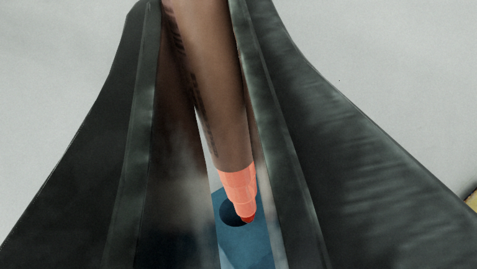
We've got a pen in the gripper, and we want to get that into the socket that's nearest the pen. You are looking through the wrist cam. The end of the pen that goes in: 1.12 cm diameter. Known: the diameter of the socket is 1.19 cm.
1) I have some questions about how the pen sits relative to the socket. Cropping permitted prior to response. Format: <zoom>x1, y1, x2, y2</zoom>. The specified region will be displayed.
<zoom>150, 89, 330, 269</zoom>
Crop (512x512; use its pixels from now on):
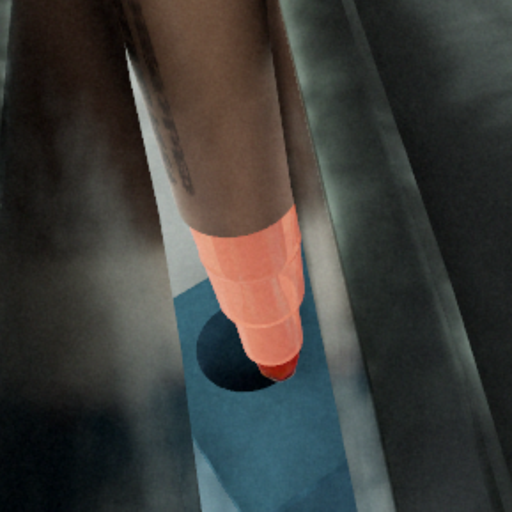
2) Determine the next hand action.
Swing the pen's rear end 5° toward the camera, pivoting on its leading end. Move the pen 2.7 mm left and 7.0 mm away from the camera. Then guide it straight in.
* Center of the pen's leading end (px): (283, 375)
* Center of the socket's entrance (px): (248, 344)
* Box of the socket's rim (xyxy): [196, 300, 301, 392]
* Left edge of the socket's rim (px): (196, 358)
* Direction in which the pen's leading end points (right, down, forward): [0.16, 0.75, 0.64]
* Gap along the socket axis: 3.1 mm
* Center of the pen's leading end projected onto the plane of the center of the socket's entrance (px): (287, 390)
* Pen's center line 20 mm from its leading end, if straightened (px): (253, 258)
